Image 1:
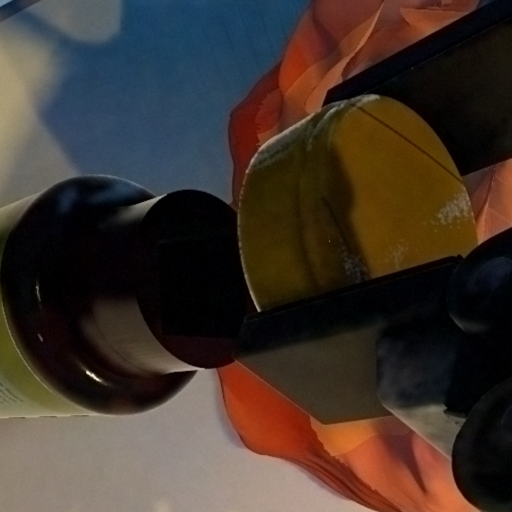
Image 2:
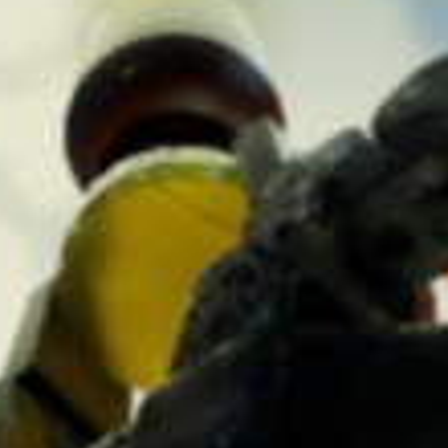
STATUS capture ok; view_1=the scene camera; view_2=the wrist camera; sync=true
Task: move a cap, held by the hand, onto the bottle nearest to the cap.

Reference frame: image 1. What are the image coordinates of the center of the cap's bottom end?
(330, 257)
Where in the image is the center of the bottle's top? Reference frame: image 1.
(205, 280)
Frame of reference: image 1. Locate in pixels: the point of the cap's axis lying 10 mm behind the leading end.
(379, 240)
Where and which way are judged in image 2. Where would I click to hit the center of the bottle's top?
(177, 188)
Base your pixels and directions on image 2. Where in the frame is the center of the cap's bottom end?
(183, 257)
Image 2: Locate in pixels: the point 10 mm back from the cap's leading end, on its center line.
(185, 279)
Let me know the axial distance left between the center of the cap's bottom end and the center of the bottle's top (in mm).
30.1
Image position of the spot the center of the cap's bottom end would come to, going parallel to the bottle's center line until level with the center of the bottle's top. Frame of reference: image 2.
(179, 189)
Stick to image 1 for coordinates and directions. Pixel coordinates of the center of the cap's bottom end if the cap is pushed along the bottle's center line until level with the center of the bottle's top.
(207, 281)
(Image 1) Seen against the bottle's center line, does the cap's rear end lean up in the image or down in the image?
up
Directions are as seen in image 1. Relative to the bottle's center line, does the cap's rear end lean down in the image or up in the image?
up
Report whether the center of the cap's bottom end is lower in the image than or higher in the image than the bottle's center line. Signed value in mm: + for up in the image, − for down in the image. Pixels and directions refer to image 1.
-0.2
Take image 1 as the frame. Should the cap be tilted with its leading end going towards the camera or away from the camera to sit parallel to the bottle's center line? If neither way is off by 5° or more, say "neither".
neither
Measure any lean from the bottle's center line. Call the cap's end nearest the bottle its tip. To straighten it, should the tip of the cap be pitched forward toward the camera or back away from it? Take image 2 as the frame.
The tip should be pitched forward toward the camera.
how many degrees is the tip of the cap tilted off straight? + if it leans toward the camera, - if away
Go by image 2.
-5.5°
